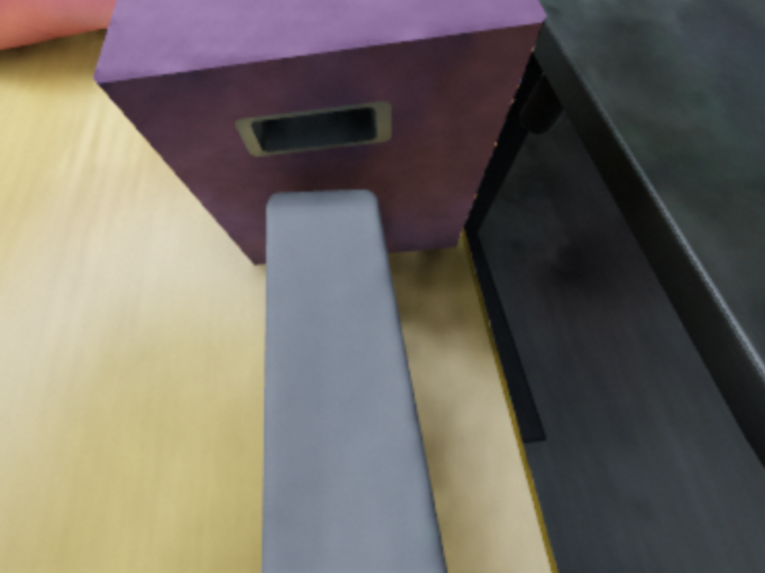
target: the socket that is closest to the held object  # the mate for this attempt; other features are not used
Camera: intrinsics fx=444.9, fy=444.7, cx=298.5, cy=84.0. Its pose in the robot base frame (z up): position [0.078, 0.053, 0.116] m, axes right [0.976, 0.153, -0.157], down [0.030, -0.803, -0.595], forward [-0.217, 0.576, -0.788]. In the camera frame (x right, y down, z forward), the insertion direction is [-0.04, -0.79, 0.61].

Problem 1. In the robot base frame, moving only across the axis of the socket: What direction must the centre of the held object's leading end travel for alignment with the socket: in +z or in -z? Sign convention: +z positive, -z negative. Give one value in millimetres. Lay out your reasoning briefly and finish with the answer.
Move right ≈ 0.0 mm, along [0.98, 0.20, -0.09]
Move away from the camera ≈ -11.2 mm, along [-0.09, -0.02, -1.00]
z: 0.0 × -0.09 + -11.2 × -1.0 = 11.2 mm
=> 11.2

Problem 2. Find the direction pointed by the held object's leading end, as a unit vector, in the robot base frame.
[-0.21, 0.96, -0.17]

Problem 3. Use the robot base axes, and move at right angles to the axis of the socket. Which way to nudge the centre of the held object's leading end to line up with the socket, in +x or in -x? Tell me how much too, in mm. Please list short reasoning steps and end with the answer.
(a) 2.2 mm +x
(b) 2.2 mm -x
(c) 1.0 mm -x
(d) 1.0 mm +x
Move right ≈ 0.0 mm, along [0.98, 0.20, -0.09]
Move away from the camera ≈ -11.2 mm, along [-0.09, -0.02, -1.00]
x: 0.0 × 0.98 + -11.2 × -0.09 = 1.0 mm
=> d

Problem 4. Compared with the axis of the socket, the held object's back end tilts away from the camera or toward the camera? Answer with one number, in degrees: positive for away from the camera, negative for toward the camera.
-10

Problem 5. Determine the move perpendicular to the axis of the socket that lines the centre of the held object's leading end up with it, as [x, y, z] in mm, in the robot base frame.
[1.0, 0.2, 11.2]

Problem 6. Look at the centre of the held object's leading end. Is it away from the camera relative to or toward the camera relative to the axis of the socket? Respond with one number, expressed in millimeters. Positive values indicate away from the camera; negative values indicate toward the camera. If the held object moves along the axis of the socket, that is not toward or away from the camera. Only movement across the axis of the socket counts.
11.2

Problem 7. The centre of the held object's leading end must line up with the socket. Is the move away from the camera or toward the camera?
Toward

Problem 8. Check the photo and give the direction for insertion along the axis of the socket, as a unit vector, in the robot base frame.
[-0.20, 0.98, 0.00]
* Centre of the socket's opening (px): (315, 131)
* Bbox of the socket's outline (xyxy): [248, 106, 377, 152]
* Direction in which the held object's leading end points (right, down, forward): [-0.03, -0.68, 0.73]
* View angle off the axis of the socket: 59 deg
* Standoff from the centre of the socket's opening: 5.6 mm
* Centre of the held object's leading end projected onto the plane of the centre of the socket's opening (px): (318, 167)
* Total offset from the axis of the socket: 11.2 mm
